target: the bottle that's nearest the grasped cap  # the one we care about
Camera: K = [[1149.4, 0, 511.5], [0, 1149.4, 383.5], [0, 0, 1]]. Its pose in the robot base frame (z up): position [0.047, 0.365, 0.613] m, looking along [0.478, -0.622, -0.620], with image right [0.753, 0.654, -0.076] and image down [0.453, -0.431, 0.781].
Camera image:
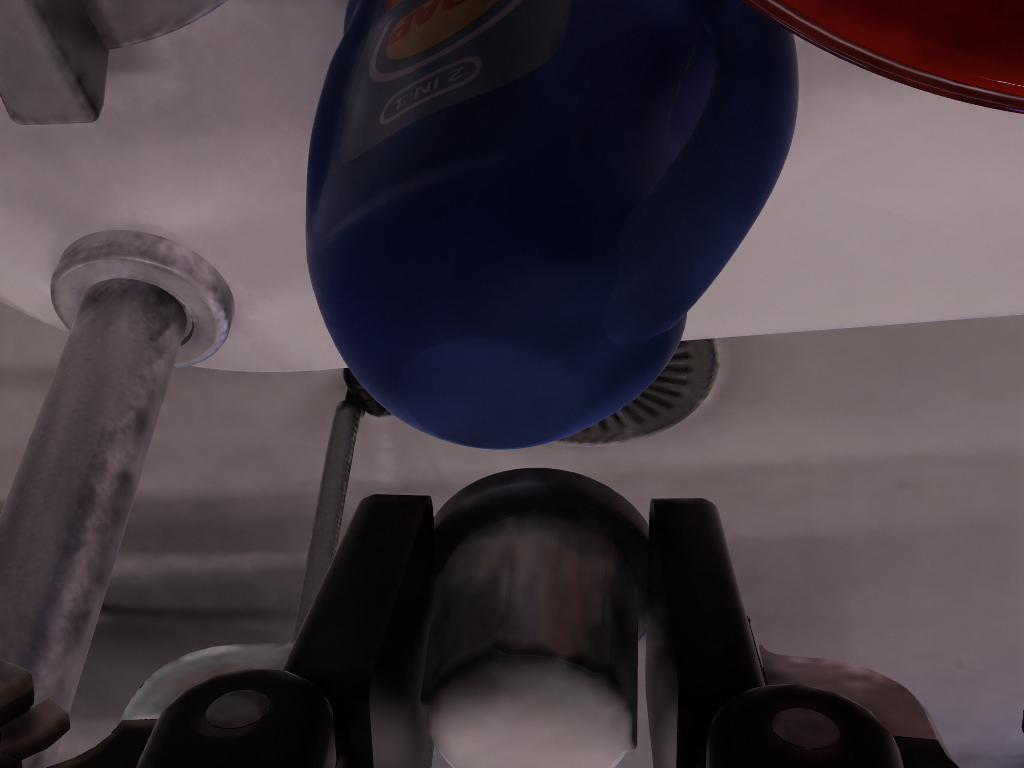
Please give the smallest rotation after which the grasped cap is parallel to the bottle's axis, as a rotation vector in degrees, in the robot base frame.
[16, 14, 0]
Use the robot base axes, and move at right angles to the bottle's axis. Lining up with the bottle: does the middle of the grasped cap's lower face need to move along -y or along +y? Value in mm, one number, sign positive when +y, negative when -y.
-6.8
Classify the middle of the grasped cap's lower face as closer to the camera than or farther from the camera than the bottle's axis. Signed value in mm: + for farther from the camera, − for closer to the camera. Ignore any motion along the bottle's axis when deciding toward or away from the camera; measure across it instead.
-2.8
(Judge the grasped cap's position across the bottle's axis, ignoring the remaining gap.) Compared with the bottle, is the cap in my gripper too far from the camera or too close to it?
It's too close to the camera.
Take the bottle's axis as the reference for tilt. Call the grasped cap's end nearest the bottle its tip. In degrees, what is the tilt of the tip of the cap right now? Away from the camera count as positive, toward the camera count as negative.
+21°
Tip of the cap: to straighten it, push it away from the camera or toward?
Toward
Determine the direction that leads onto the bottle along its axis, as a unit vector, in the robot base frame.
[0.00, 0.00, -1.00]
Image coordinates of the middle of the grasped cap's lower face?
(540, 563)
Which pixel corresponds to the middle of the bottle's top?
(490, 395)
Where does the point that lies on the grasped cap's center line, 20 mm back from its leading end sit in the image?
(531, 698)
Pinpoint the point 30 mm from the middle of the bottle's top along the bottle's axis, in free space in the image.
(466, 613)
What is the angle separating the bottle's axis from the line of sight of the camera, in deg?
52°
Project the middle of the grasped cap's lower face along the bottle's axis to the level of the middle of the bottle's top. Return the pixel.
(552, 387)
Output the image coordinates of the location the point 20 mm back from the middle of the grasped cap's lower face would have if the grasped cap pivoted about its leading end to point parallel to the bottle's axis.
(528, 741)
